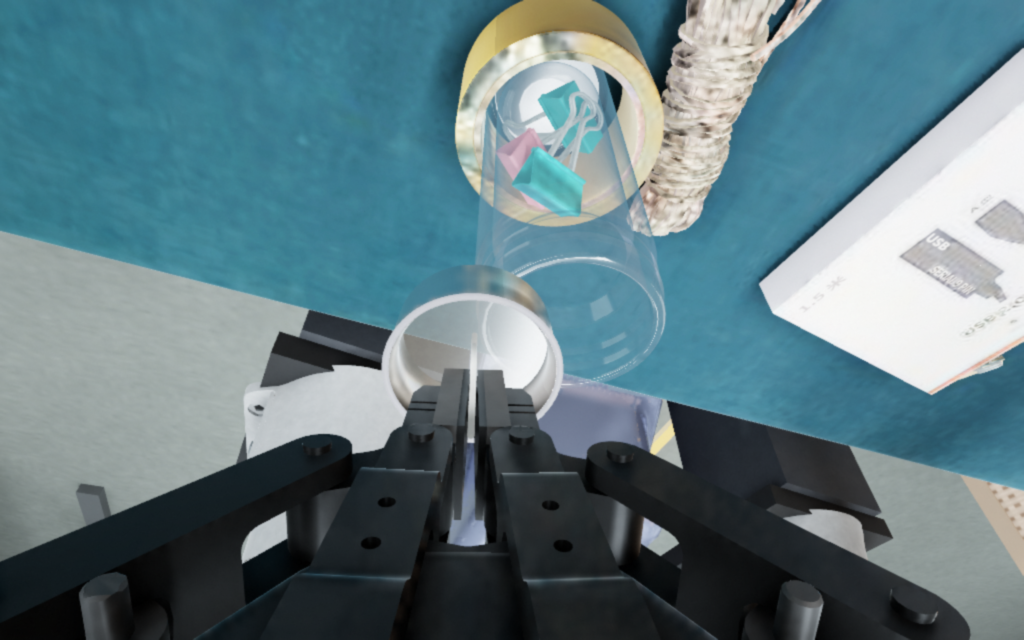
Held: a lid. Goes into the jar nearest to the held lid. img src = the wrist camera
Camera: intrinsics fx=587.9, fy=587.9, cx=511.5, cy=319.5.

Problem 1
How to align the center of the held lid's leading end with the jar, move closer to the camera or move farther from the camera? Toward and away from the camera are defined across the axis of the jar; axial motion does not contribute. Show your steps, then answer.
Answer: Leading end at (474, 333), jar at (571, 329)
Gap along the axis ≈ 8.2 mm
Pushed straight in, it lands at (475, 315)
Its miss has a component of 15.8 px closer to the camera
Scale that way ≈ 2.22 px/mm
Offset = 15.8 / 2.22 = 7.1 mm
Answer: Farther

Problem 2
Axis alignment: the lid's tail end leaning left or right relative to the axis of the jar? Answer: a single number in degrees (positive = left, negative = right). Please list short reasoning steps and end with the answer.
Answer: Leading end at (474, 333)
30 mm back along its center line: (472, 392)
If it were straight, that would be at (469, 410)
The difference has a component of 4.7 px right
At about 3.69 px/mm, that's 4.7 / 3.69 = 1.3 mm
Its tail end leans asin(1.3 / 30) = 2° that way, so its leading end points left
Answer: -2

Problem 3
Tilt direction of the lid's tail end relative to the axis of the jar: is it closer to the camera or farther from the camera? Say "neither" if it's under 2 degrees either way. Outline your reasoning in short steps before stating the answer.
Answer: If it were straight, the lid would be seen about 45° from end-on
It's seen about 32° from end-on
Its tail end leans 45 - 32 = 13° closer to the camera, so its leading end points farther from the camera
Answer: Closer

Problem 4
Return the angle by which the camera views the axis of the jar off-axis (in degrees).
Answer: 45 degrees

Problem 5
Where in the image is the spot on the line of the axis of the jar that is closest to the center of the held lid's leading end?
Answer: (573, 347)
